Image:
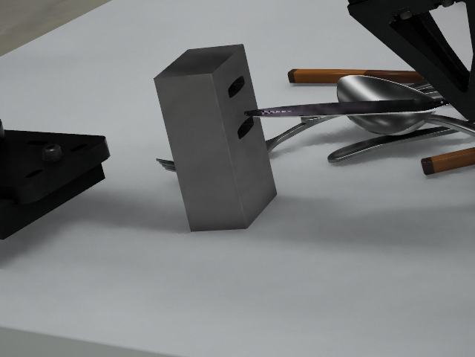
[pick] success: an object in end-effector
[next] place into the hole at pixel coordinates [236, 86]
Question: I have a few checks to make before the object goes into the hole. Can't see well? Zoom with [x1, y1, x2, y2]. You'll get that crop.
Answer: [180, 0, 370, 190]
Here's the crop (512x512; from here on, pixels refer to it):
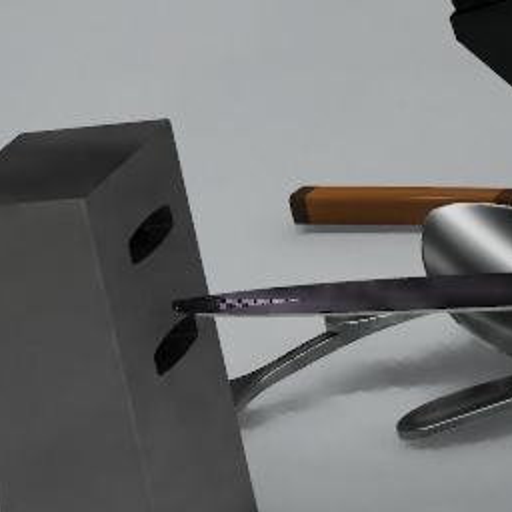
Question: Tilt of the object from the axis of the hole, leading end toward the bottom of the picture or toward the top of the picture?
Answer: up
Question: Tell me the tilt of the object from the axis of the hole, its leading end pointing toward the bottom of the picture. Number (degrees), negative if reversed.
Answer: -2
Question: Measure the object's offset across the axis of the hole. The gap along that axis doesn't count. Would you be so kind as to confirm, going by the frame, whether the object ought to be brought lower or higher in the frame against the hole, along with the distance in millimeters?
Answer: Higher, 13.5 mm
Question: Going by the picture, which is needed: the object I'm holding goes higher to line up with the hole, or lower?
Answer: higher
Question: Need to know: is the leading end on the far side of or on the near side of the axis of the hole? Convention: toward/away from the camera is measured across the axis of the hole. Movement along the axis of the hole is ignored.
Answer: near side
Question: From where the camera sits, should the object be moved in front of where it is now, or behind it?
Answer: behind
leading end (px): (170, 304)
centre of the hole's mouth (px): (151, 233)
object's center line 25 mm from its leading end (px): (296, 300)
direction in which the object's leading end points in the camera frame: [-0.92, 0.02, 0.38]
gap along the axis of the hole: 5.6 mm
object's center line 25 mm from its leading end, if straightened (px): (293, 294)
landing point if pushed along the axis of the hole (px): (143, 307)
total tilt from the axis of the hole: 3°
